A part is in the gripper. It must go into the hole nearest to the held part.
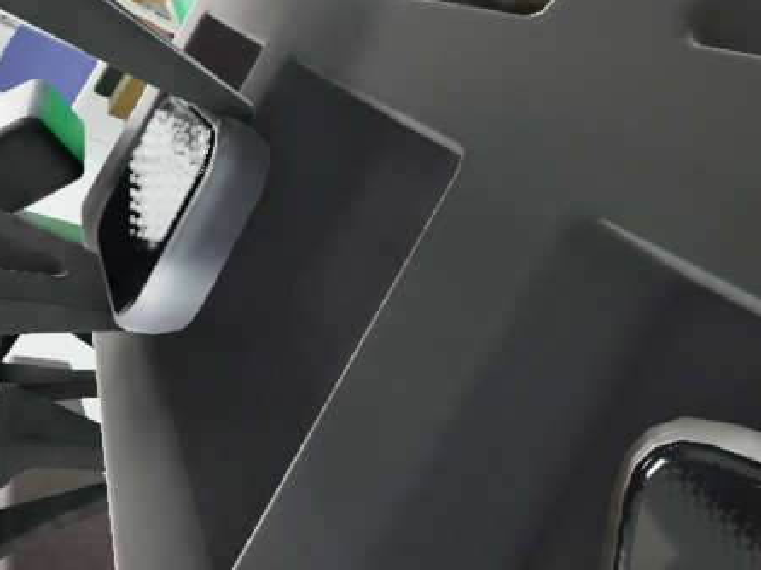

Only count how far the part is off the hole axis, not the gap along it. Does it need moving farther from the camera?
No.

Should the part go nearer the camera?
Yes

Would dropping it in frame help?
Yes

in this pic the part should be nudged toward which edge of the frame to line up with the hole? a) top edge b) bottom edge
b

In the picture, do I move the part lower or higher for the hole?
Move it lower in the picture.
